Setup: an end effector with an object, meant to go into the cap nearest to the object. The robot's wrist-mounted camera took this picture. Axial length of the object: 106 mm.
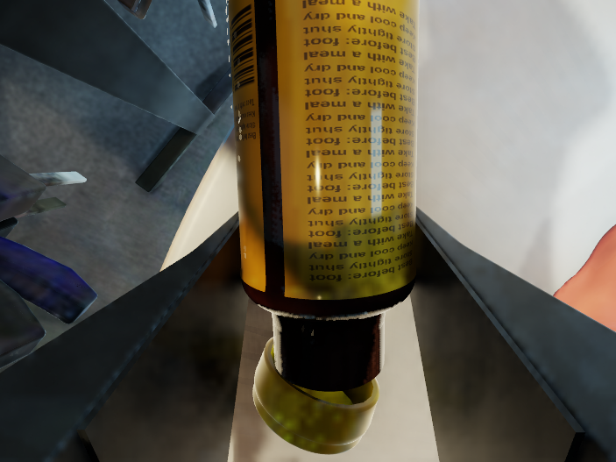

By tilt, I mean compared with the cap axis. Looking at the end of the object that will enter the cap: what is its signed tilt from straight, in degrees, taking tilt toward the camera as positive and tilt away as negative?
-8°
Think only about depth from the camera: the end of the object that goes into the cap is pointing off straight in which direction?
Away from the camera
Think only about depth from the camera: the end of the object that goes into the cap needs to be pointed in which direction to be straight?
Toward the camera
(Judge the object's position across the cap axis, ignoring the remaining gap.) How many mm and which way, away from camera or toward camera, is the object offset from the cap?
9.4 mm toward the camera.
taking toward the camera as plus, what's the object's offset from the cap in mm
+9.4 mm
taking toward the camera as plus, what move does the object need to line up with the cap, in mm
-9.4 mm
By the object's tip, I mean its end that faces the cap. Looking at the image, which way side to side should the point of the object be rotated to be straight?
Left
